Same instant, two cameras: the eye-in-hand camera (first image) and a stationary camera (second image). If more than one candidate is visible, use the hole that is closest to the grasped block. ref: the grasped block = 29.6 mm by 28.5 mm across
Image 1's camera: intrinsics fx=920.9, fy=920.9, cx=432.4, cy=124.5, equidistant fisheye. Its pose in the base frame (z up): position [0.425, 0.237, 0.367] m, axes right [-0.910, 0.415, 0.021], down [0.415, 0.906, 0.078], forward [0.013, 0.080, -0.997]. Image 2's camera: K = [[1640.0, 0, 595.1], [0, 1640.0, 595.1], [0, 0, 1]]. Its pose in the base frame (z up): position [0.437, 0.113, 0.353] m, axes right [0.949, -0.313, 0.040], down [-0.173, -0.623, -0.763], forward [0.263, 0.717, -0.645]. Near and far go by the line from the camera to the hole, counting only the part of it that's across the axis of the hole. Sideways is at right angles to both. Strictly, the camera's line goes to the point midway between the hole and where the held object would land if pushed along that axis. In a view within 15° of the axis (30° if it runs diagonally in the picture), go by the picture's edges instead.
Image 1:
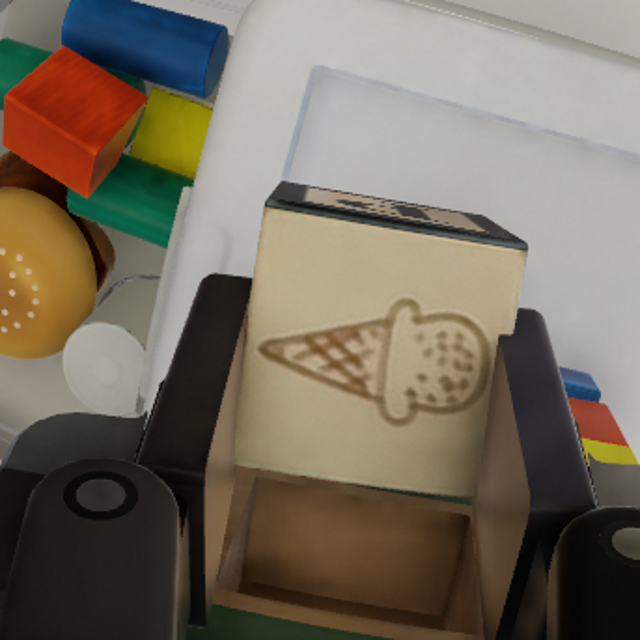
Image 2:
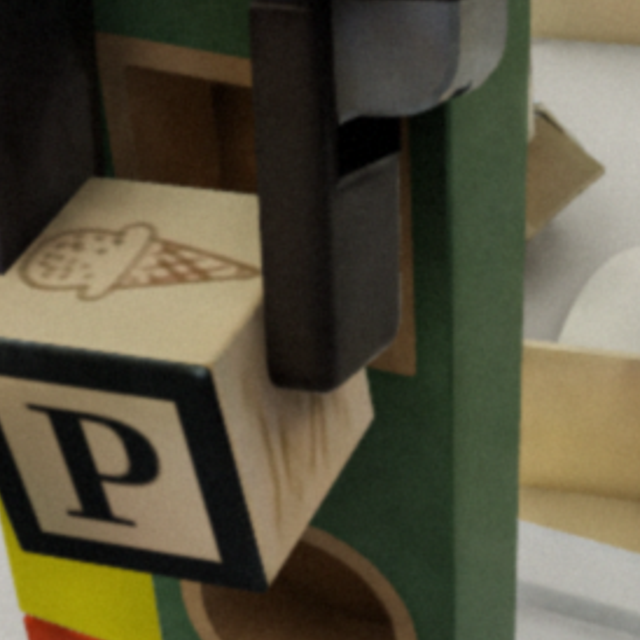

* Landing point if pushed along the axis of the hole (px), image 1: [335, 531]
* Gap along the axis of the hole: 13 mm
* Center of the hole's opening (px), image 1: [357, 550]
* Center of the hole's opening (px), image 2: [261, 211]
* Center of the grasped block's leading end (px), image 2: [237, 299]
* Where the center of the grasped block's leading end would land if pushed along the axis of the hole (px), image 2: [288, 246]
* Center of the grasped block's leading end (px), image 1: [351, 444]
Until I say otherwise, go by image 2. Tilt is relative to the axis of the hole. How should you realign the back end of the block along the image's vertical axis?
Tilt it up
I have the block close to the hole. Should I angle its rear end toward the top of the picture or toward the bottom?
Top
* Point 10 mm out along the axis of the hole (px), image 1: [370, 484]
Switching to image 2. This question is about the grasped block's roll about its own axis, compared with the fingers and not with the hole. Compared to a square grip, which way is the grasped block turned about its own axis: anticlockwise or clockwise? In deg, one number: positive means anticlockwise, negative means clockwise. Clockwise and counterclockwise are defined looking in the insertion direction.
1
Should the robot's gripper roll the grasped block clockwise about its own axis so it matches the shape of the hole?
Yes
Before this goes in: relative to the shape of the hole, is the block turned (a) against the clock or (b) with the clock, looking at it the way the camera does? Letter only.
a
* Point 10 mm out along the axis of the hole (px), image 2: [221, 249]
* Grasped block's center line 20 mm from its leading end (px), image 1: [377, 294]
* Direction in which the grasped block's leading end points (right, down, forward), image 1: [-0.18, 0.98, -0.01]
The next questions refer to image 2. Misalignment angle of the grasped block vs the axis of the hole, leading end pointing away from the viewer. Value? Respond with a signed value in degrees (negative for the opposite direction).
-3
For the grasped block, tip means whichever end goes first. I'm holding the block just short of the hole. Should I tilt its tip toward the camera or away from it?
Away from the camera.
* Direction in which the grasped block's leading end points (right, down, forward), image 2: [0.29, -0.67, 0.68]
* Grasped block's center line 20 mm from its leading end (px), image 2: [153, 404]
